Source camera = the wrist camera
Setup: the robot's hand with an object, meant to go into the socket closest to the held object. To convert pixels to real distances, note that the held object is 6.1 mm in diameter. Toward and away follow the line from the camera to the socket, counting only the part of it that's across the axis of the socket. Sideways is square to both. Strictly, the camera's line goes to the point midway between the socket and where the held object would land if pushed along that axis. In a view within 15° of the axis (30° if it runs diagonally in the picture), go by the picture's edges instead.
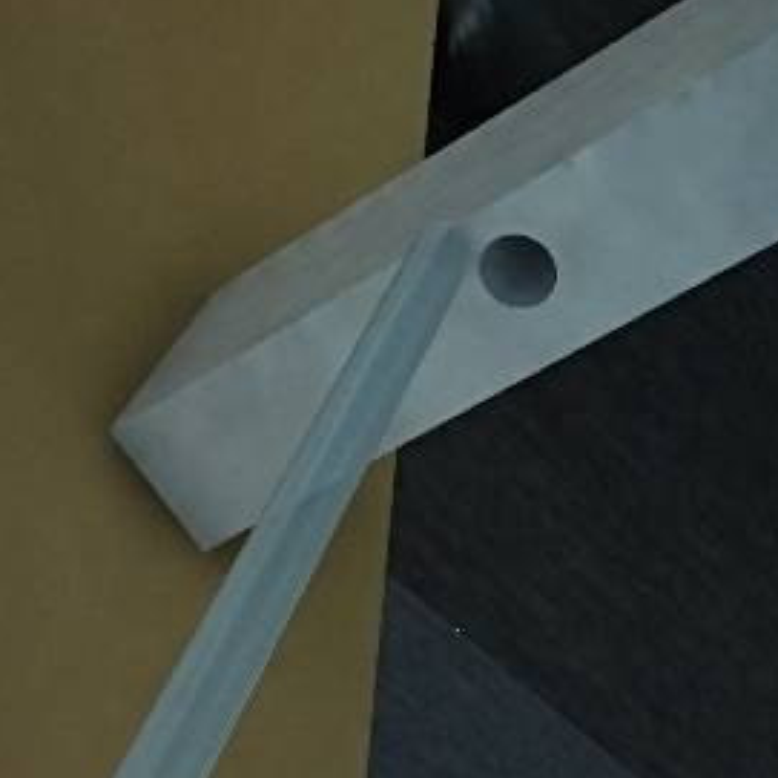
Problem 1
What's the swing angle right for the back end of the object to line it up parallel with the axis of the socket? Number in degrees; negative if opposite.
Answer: -2
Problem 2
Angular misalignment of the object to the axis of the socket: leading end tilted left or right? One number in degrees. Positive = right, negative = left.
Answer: -2
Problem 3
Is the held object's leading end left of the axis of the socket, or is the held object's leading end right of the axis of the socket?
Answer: left
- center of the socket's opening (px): (517, 271)
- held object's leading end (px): (444, 249)
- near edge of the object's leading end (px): (458, 225)
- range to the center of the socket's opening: 26.4 cm
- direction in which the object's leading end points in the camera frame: [0.29, -0.57, 0.77]
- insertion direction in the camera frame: [0.32, -0.56, 0.77]
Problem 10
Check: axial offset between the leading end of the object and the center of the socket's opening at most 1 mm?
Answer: yes
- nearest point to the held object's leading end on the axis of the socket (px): (517, 272)
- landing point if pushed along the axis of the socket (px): (445, 248)
